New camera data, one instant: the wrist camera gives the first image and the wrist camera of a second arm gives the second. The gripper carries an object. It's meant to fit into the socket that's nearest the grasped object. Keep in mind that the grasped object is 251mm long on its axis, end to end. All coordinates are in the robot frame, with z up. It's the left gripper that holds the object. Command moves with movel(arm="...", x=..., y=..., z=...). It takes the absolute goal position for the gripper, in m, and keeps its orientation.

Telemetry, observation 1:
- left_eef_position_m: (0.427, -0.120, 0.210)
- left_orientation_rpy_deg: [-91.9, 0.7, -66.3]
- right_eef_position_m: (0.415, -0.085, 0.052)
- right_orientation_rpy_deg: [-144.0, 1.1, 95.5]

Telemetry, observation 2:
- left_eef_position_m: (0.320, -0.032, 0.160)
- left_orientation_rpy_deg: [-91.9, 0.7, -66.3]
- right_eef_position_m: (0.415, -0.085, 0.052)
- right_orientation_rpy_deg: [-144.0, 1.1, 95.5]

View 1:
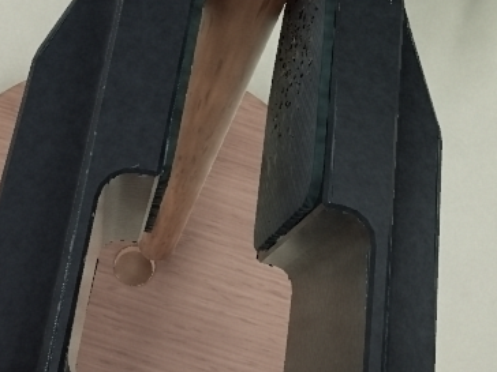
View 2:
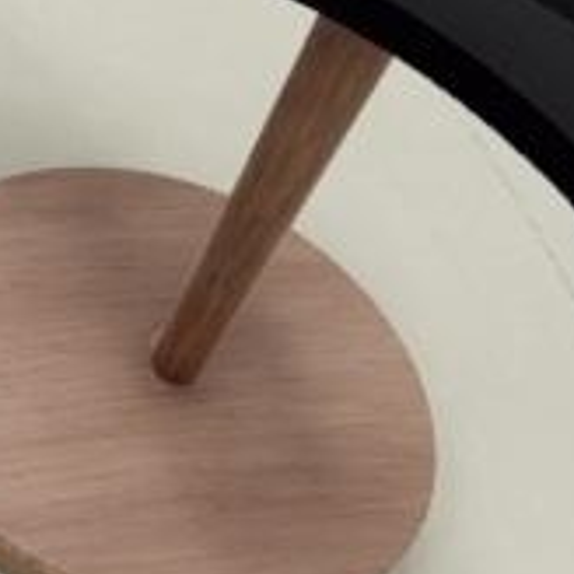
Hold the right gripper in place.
movel(arm="right", x=0.415, y=-0.085, z=0.052)
